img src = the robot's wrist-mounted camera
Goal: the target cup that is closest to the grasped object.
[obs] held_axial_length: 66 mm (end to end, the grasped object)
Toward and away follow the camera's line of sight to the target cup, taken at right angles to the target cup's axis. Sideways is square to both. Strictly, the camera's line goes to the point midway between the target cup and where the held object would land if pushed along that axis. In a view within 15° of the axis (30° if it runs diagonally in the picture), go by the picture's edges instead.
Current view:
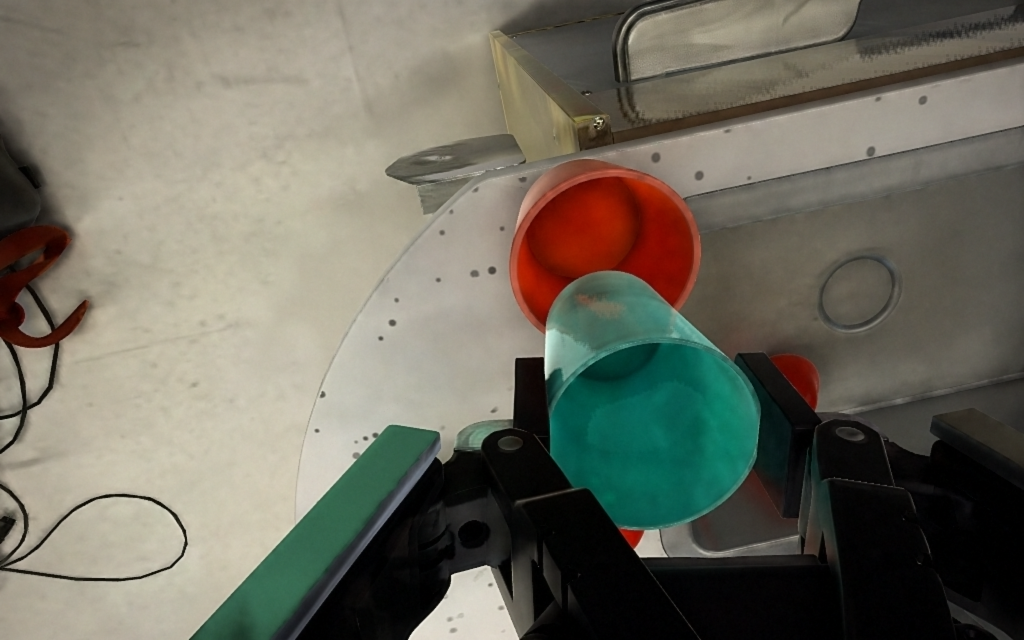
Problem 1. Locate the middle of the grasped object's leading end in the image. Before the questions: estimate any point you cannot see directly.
(605, 326)

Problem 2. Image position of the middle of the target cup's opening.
(606, 265)

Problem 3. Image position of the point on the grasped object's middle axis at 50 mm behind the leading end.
(637, 404)

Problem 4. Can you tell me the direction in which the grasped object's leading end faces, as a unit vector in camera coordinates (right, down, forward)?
[-0.03, -0.37, 0.93]

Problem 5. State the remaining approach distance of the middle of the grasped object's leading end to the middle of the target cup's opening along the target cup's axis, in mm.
4 mm

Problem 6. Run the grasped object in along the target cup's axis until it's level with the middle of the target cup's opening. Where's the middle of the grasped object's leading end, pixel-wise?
(602, 320)

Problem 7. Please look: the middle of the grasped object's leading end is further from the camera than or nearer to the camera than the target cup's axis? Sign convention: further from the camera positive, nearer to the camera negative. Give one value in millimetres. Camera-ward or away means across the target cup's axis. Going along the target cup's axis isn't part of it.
16

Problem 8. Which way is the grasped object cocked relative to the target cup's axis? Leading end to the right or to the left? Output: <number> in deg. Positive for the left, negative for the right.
-1

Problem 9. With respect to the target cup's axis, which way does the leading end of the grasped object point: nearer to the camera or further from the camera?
further

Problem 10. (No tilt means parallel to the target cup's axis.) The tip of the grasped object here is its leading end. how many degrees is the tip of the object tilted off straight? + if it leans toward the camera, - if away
-6°

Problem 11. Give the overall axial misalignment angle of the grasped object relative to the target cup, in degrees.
6°
